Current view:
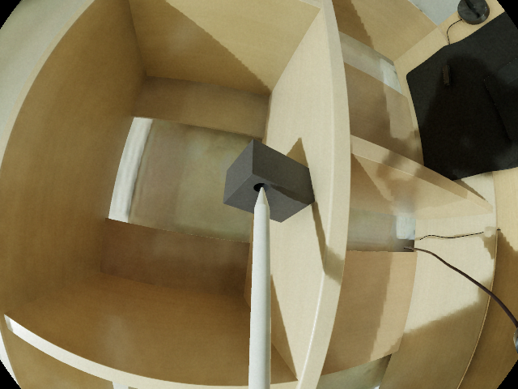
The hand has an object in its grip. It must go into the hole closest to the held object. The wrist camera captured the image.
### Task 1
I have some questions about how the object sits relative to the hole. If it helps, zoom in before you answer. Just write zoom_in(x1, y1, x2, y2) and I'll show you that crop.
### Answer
zoom_in(210, 140, 310, 240)
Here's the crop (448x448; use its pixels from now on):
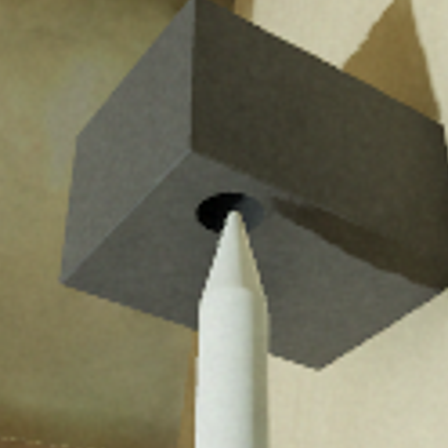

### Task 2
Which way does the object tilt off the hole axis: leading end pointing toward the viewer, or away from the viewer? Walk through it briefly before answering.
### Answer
If it were straight, the object would be seen about 53° from end-on
It's seen about 46° from end-on
Its rear end leans 53 - 46 = 7° toward the viewer, so its leading end points away from the viewer
Final answer: Away

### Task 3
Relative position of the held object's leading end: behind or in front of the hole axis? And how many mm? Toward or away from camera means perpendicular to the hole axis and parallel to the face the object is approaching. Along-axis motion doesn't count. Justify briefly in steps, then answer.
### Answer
Leading end at [234, 213], hole at [230, 214]
Gap along the axis ≈ 5.5 mm
Pushed straight in, it lands at [234, 183]
Its miss has a component of 30.3 px toward the viewer
Scale that way ≈ 4.13 px/mm
Offset = 30.3 / 4.13 = 7.3 mm
Final answer: In front, 7.3 mm
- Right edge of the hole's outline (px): [265, 213]
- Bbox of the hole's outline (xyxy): [196, 192, 265, 234]
